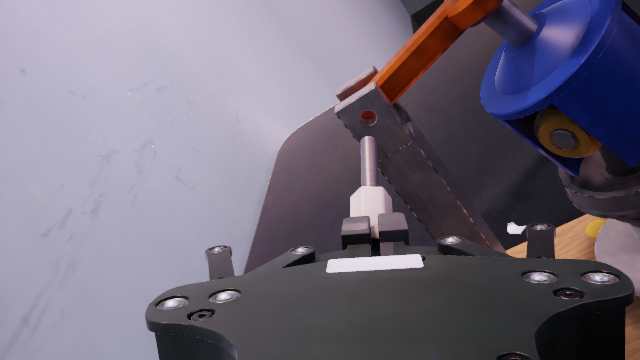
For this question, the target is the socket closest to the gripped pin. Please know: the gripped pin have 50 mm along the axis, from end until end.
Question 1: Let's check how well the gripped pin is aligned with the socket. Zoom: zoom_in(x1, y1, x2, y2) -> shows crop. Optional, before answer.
zoom_in(290, 100, 420, 230)
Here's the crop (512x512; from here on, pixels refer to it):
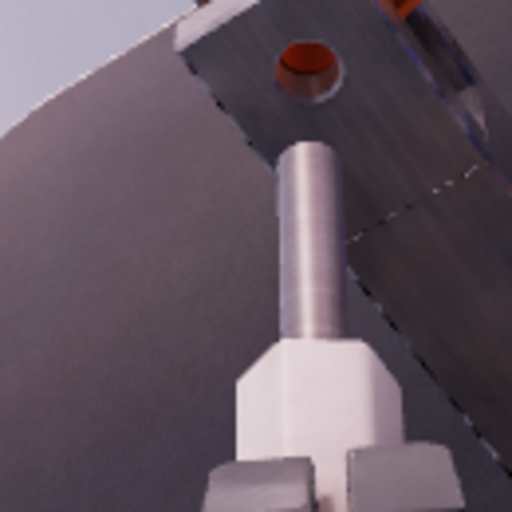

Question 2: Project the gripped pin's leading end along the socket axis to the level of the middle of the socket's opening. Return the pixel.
(306, 69)

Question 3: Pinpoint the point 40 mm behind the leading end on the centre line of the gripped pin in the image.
(321, 494)

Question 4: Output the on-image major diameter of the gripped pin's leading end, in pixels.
63 px

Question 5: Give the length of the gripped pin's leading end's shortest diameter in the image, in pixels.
45 px

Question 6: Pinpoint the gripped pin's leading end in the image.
(309, 158)

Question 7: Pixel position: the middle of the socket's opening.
(308, 71)

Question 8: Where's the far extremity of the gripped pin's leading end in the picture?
(310, 180)

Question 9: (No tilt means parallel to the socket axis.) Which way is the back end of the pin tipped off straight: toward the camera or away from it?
The back end is tipped away from the camera.
